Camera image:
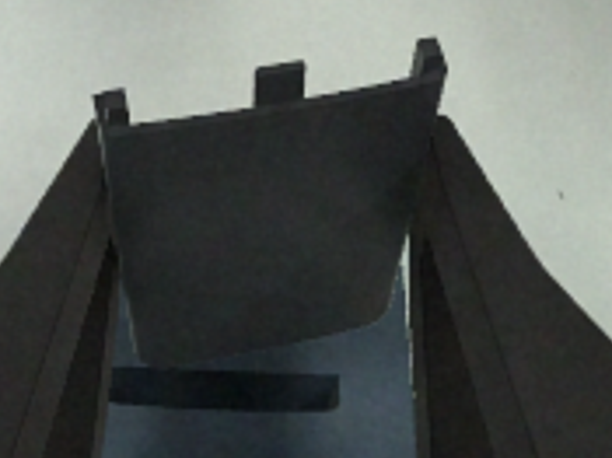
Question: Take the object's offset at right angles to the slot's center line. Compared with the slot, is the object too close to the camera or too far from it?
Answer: Too far
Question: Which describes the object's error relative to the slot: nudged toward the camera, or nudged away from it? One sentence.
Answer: It's nudged away from the camera.
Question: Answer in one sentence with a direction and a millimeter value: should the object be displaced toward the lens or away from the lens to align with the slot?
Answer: It should be displaced 2.8 mm toward the lens.
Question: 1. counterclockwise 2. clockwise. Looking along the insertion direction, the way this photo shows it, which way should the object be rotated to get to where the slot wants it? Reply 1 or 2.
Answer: 2
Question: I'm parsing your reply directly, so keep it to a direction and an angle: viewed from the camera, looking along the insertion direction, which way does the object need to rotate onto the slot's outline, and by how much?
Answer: clockwise 13.4°
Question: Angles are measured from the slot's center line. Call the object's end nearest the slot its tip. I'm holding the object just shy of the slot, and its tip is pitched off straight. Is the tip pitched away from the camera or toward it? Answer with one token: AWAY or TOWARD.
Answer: AWAY
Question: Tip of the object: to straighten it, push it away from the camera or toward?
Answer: Toward
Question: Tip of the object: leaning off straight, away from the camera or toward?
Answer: Away
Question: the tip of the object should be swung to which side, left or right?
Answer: left
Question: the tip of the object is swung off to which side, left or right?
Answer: right
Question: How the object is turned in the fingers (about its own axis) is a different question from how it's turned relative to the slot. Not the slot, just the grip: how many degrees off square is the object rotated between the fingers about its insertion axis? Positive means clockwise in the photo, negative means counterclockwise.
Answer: -14.5°
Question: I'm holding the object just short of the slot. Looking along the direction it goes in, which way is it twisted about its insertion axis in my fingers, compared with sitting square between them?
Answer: Counterclockwise
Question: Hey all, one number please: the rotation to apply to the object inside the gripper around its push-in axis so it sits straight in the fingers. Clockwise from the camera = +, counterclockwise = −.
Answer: 14.5°
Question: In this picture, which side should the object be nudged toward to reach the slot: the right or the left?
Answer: It should be nudged toward the left.
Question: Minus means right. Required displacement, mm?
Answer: 4.9 mm
